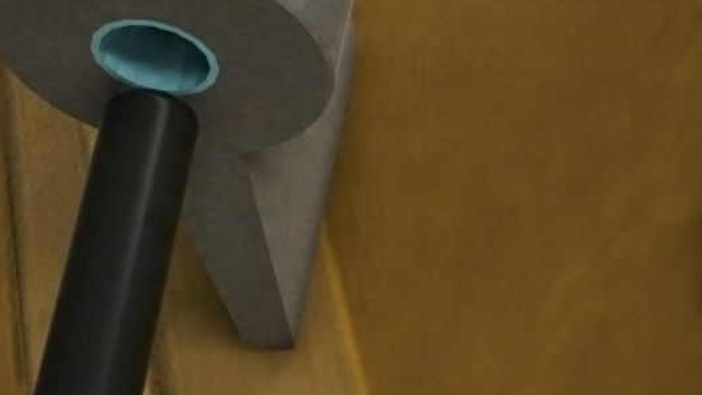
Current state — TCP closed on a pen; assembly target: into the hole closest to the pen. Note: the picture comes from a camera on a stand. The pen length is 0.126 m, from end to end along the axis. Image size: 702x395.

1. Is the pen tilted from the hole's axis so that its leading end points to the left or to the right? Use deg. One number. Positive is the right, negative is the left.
-3
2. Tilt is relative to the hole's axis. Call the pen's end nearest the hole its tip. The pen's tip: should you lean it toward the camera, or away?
away
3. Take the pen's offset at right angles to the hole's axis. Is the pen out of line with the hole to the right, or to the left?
right
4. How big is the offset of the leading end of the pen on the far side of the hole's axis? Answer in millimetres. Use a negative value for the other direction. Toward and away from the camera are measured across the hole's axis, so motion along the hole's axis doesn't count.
1
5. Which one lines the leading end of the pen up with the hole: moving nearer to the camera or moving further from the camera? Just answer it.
nearer
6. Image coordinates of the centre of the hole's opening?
(154, 58)
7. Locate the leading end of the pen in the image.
(154, 105)
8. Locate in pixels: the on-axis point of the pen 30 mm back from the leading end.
(94, 365)
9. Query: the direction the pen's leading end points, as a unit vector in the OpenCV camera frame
[0.21, -0.88, 0.43]
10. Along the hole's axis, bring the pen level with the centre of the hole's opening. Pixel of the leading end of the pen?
(165, 65)
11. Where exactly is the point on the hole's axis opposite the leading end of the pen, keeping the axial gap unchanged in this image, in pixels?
(142, 98)
